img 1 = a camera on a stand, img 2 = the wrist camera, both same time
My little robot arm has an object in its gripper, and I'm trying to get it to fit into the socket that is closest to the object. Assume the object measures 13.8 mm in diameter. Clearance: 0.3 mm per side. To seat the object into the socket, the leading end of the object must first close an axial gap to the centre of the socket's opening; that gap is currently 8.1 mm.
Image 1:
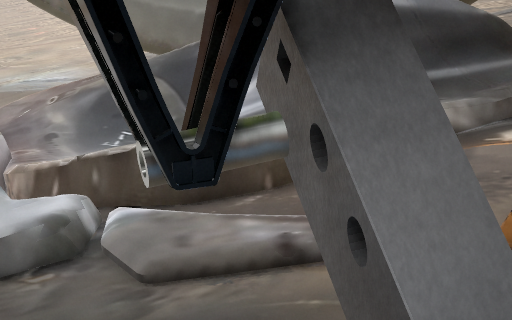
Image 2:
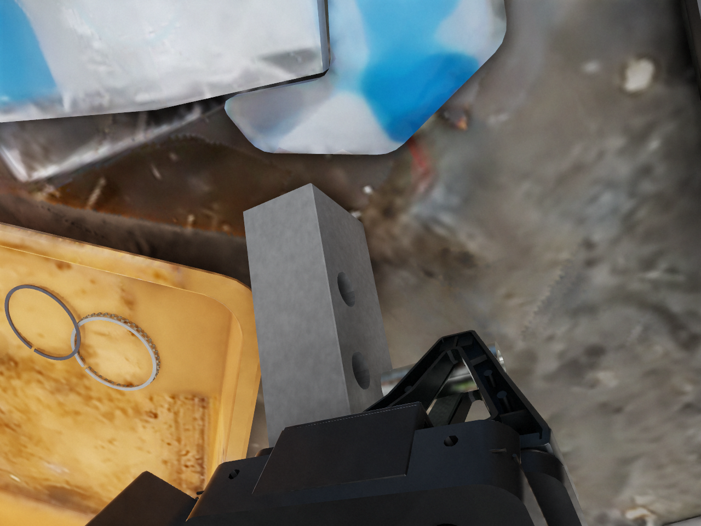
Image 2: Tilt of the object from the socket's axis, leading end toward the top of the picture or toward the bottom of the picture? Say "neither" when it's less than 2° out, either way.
neither
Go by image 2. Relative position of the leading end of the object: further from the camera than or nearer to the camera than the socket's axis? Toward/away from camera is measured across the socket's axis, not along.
Further
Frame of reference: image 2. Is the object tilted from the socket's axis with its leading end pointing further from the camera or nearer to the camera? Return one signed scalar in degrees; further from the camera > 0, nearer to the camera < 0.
-1
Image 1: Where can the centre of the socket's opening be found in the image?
[318, 147]
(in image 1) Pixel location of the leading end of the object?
[281, 134]
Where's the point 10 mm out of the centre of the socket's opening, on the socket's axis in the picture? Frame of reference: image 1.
[286, 154]
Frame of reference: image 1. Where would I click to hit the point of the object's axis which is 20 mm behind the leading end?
[216, 148]
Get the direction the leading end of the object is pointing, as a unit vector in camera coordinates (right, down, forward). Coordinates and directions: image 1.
[0.95, -0.21, 0.24]
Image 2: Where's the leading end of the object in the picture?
[389, 390]
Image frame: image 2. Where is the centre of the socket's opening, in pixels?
[361, 370]
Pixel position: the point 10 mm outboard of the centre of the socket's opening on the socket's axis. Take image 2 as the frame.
[385, 363]
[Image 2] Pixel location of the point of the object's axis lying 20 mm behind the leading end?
[440, 377]
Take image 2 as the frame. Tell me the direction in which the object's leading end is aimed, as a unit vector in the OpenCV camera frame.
[-0.88, 0.32, 0.34]
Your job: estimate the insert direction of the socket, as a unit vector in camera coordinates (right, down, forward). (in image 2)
[-0.88, 0.31, 0.36]
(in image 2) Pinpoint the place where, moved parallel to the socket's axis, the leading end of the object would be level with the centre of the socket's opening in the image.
[369, 395]
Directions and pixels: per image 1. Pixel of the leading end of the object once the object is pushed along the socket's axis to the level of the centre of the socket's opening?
[307, 128]
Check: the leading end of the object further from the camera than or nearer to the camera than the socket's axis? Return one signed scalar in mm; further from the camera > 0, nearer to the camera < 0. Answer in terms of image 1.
7.5
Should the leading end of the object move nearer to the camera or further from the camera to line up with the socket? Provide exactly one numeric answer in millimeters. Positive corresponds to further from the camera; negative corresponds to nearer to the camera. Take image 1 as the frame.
-7.5
